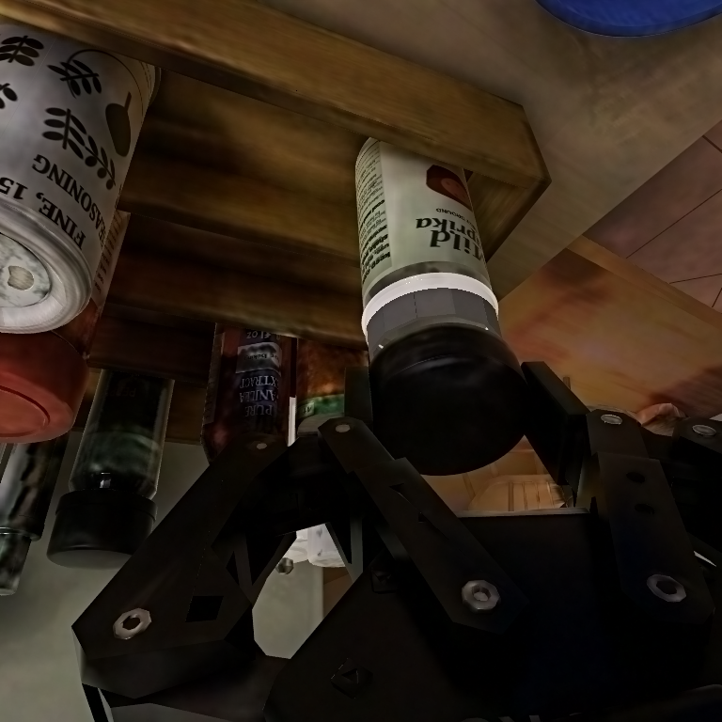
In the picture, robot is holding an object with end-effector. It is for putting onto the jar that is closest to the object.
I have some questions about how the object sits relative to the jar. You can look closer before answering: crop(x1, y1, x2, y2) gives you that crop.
crop(290, 250, 550, 510)
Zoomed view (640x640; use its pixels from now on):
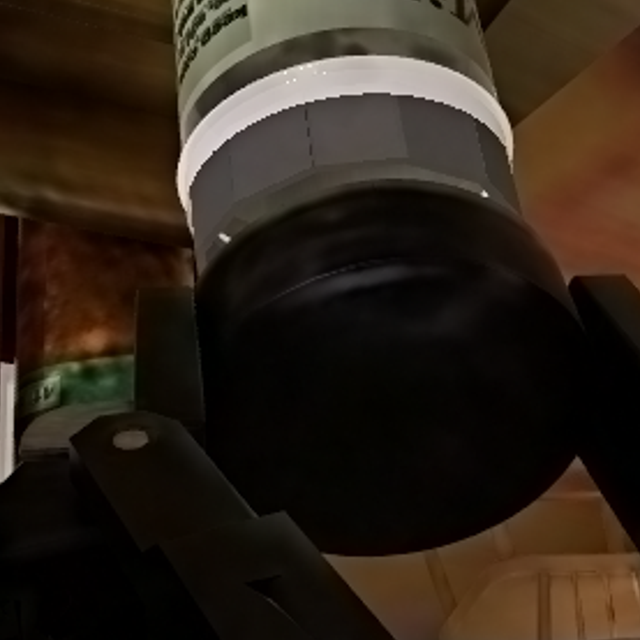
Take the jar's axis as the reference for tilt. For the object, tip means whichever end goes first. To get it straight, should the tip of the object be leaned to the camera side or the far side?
Lean it 18° to the camera side.
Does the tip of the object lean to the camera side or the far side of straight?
It leans to the far side, by 18°.
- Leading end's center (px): (372, 339)
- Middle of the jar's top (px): (357, 261)
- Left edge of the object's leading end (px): (181, 373)
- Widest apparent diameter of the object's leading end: 392 px
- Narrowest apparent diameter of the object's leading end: 291 px
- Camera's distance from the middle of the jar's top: 18.1 cm
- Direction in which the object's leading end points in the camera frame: [-0.04, -0.61, 0.79]
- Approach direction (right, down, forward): [-0.05, -0.83, 0.56]
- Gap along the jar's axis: 12.6 mm
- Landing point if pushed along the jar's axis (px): (359, 260)
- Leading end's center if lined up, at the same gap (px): (369, 340)
